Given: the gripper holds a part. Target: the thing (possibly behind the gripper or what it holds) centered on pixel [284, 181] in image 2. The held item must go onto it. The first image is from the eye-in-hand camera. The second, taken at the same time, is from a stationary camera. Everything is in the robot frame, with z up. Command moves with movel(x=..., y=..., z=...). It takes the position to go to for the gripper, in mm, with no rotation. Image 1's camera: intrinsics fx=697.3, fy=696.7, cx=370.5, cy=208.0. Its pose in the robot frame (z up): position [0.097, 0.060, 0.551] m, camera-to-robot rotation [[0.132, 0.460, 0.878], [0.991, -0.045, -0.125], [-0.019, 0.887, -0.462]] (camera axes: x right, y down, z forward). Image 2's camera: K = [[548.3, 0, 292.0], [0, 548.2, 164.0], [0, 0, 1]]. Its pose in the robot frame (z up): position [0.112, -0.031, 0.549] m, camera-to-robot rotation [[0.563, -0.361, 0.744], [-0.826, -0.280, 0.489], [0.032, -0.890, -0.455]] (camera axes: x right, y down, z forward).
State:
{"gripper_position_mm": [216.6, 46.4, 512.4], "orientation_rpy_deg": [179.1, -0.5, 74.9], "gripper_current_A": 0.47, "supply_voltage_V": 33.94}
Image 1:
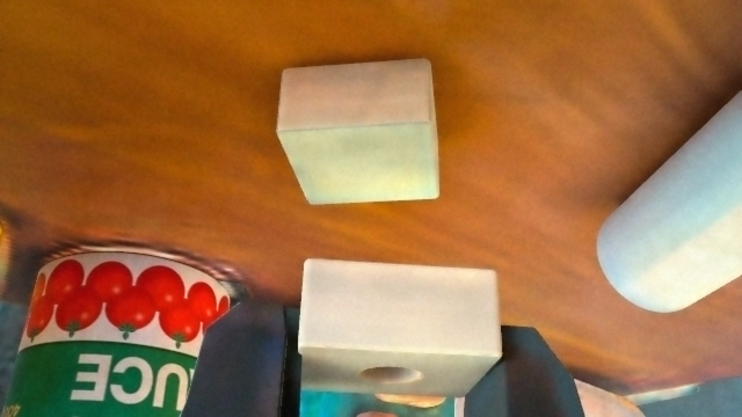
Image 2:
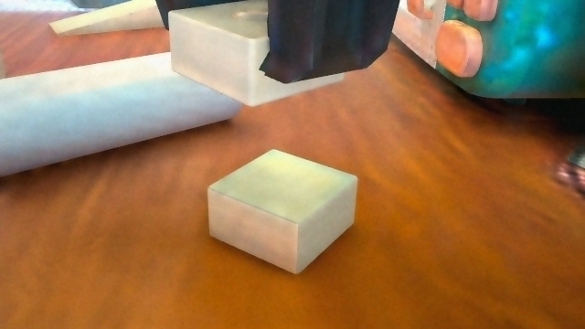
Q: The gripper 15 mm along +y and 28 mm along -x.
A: movel(x=188.6, y=61.4, z=512.4)
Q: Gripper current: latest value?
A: 0.47 A
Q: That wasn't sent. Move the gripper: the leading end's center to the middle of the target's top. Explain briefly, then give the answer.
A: Now at [216.6, 46.4, 512.4]
Move by [3.8, -6.4, -28.7]
x: 216.6 + 3.8 = 220.4
y: 46.4 - 6.4 = 40.0
z: 512.4 - 28.7 = 483.7
Answer: movel(x=220.4, y=40.0, z=483.7)
